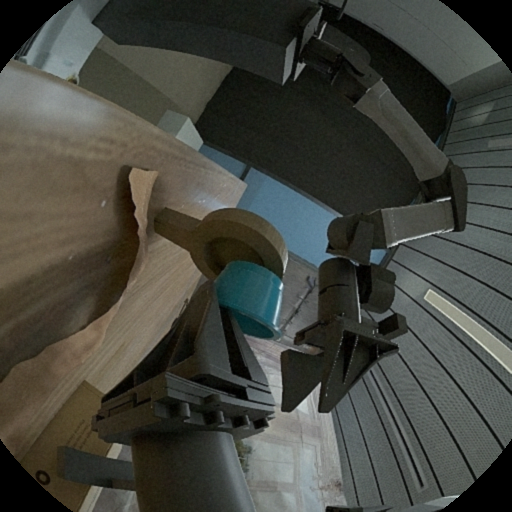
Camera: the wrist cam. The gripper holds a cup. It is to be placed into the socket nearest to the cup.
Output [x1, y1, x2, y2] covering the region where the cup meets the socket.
[150, 160, 370, 380]
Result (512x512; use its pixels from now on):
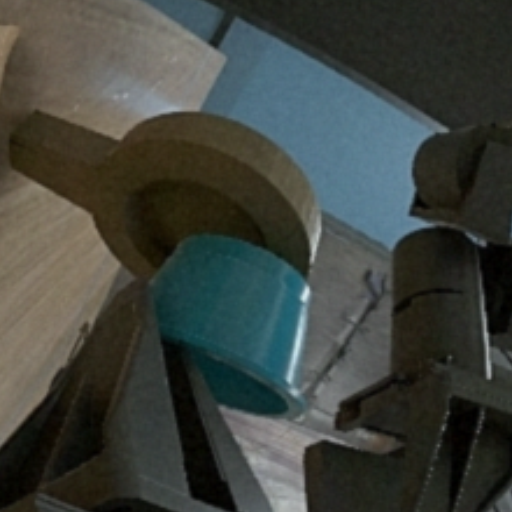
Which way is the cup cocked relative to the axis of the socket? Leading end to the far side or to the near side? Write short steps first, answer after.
Leading end at [242, 277]
30 mm back along its center line: [213, 347]
If it were straight, that would be at [216, 340]
The difference has a component of 9.6 px to the far side
At about 1.42 px/mm, that's 9.6 / 1.42 = 6.8 mm
Its back end leans asin(6.8 / 30) = 13° that way, so its leading end points to the near side
=> near side
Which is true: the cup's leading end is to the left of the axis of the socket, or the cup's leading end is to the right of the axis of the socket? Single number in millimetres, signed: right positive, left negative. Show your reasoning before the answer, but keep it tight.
Leading end at [242, 277], socket at [193, 240]
Gap along the axis ≈ 8.2 mm
Pushed straight in, it lands at [248, 262]
Its miss has a component of 59.0 px right
Scale that way ≈ 2.55 px/mm
Offset = 59.0 / 2.55 = 23.1 mm
=> 23.1
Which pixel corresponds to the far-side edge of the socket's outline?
[177, 281]
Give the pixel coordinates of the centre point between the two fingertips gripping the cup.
[143, 296]
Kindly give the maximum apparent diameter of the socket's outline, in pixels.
154 px
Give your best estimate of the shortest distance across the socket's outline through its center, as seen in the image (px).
99 px
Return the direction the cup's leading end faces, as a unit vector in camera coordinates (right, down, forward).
[0.34, -0.79, 0.51]
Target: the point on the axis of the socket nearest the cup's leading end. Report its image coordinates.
[185, 255]
